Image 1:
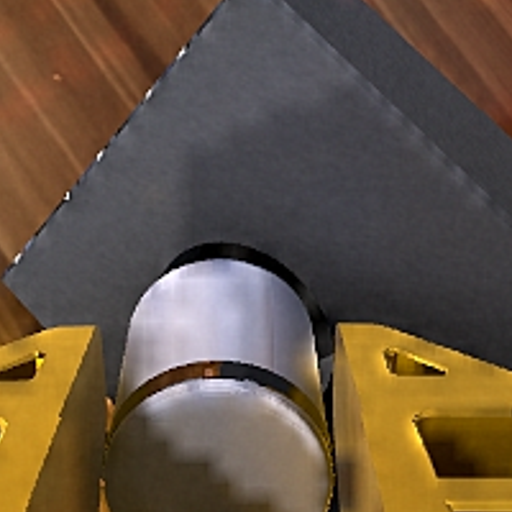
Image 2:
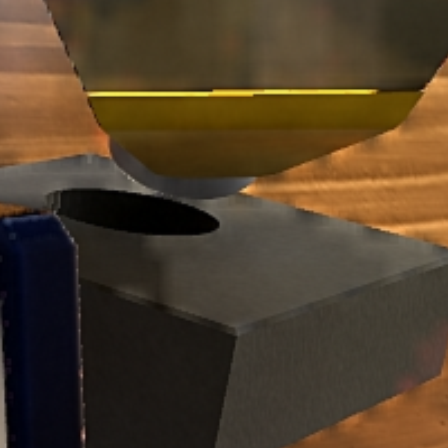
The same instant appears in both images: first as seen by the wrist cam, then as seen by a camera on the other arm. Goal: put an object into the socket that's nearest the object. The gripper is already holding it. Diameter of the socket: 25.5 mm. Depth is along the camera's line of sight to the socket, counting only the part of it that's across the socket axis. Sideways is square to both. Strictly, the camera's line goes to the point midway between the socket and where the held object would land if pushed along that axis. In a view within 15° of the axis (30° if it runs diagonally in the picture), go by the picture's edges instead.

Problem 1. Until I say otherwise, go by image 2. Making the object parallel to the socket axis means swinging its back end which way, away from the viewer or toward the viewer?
away
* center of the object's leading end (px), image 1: (220, 337)
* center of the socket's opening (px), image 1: (240, 332)
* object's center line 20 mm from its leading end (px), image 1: (218, 470)
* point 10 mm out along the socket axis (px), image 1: (205, 378)
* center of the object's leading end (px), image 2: (183, 154)
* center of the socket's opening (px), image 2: (130, 211)
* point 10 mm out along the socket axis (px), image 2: (141, 143)
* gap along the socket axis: 9.5 mm
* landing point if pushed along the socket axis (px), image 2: (172, 218)
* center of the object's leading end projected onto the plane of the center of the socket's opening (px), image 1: (252, 296)
